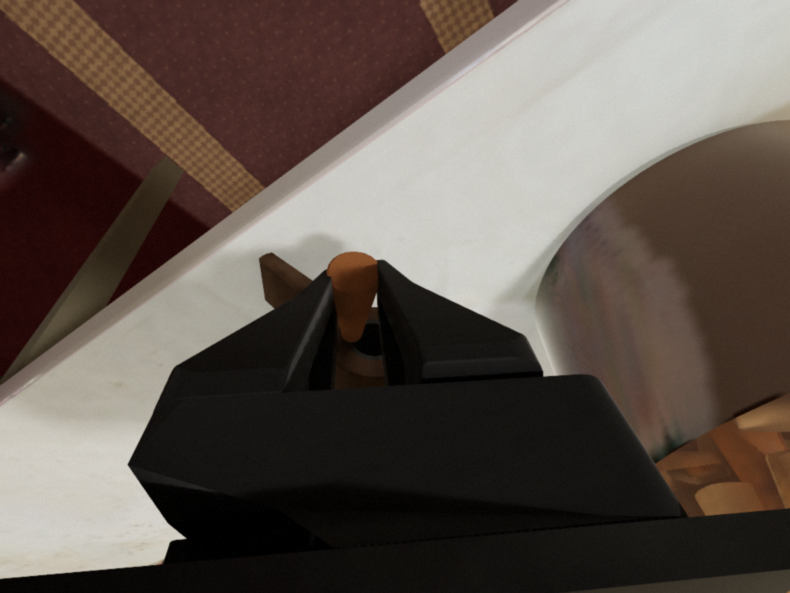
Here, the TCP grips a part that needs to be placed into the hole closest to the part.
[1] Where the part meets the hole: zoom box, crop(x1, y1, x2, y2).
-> crop(250, 200, 430, 380)
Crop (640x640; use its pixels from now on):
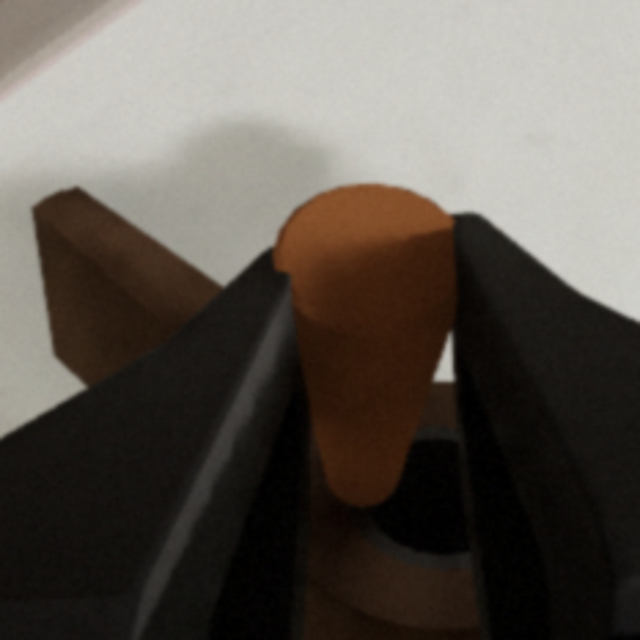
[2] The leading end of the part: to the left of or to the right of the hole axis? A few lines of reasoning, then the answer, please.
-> Leading end at [362, 481], hole at [440, 494]
Gap along the axis ≈ 1.3 mm
Pushed straight in, it lands at [362, 489]
Its miss has a component of 78.7 px to the left
Scale that way ≈ 9.01 px/mm
Offset = 78.7 / 9.01 = 8.7 mm
Answer: left
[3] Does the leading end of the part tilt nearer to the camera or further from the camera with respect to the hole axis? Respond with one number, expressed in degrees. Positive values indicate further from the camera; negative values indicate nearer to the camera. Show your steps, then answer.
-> Leading end at [362, 481]
30 mm back along its center line: [369, 320]
If it were straight, that would be at [374, 274]
The difference has a component of 41.3 px nearer to the camera
At about 6.96 px/mm, that's 41.3 / 6.96 = 5.9 mm
Its tail end leans asin(5.9 / 30) = 11° that way, so its leading end points further from the camera
Answer: 11
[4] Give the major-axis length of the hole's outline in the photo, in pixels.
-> 152
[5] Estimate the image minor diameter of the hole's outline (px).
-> 114
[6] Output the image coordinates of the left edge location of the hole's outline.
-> [363, 488]
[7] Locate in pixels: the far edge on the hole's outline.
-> [443, 438]
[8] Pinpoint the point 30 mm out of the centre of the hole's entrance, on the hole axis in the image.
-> [463, 291]
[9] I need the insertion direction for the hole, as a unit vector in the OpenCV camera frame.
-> [-0.11, 0.73, 0.67]
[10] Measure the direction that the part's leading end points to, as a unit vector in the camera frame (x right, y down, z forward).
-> [-0.11, 0.58, 0.81]
